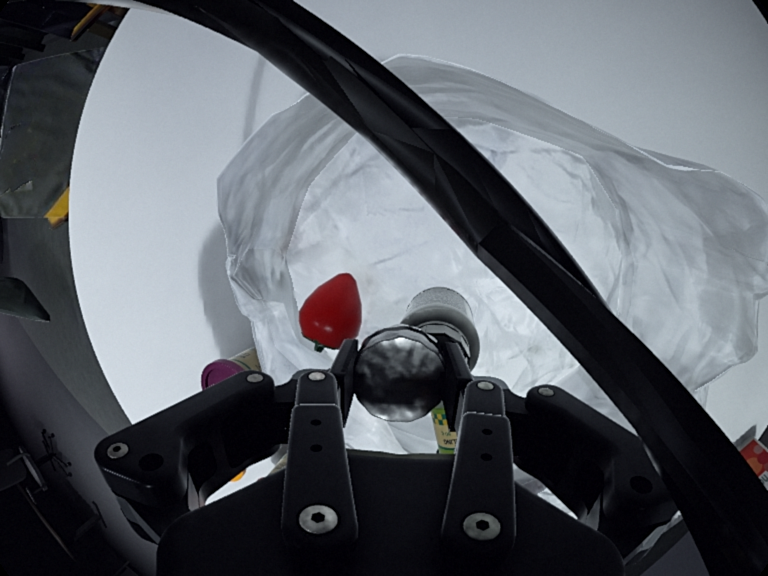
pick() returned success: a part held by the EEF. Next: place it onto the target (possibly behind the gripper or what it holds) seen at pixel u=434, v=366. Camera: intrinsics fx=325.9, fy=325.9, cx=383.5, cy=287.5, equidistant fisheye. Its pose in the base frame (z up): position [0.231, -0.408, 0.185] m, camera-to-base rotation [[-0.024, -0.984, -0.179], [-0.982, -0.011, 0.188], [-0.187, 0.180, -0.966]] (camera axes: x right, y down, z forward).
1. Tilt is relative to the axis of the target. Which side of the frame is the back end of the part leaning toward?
Right
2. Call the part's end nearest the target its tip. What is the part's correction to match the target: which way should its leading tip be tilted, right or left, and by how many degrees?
Right, 7 degrees
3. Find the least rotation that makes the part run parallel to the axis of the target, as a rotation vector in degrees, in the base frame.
[-7, -1, 0]
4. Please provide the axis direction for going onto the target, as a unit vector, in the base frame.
[0.00, 0.00, -1.00]
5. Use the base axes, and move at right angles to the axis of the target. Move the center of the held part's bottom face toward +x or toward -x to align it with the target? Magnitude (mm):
3 mm -x
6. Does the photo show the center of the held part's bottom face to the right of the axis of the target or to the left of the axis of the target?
Left
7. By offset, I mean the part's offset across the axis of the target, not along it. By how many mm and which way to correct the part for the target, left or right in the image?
15 mm right
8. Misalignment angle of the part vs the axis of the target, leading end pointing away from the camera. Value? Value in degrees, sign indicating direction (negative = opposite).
+3
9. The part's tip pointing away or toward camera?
away
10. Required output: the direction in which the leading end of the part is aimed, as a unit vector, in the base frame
[-0.02, 0.12, -0.99]
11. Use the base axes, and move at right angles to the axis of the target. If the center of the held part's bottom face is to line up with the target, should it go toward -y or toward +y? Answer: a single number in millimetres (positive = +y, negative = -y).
-15
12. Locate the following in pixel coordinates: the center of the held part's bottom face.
(399, 367)
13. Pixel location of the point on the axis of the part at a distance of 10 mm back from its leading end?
(399, 377)
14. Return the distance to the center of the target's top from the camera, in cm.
15.2 cm
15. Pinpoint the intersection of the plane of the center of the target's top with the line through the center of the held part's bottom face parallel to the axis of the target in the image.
(402, 359)
